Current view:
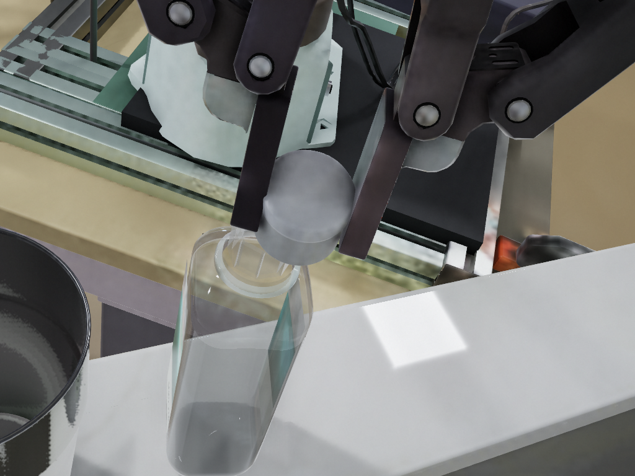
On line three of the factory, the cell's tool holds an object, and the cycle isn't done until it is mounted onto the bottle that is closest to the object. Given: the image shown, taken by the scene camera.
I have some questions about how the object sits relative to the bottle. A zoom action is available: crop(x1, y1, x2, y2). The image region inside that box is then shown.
crop(220, 90, 410, 280)
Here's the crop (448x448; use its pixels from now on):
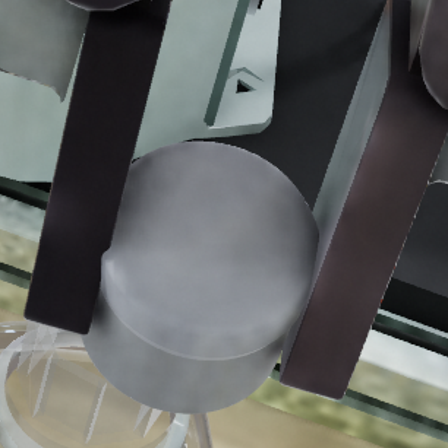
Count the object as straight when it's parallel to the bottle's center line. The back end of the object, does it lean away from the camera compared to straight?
No
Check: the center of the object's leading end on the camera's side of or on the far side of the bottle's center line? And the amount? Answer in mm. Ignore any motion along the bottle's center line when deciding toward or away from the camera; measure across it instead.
0.5 mm to the camera's side
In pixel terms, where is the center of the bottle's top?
(109, 327)
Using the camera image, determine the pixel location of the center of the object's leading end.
(181, 321)
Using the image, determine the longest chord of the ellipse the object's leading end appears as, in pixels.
208
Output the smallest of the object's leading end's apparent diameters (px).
179
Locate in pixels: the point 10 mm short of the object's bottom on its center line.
(196, 277)
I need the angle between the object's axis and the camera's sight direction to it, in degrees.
29
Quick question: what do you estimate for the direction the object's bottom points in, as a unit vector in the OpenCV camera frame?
[-0.19, 0.45, 0.87]
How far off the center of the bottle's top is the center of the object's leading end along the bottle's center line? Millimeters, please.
4.9 mm
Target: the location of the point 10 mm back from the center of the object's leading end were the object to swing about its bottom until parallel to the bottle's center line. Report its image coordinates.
(201, 259)
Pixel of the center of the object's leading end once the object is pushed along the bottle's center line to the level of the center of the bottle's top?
(171, 349)
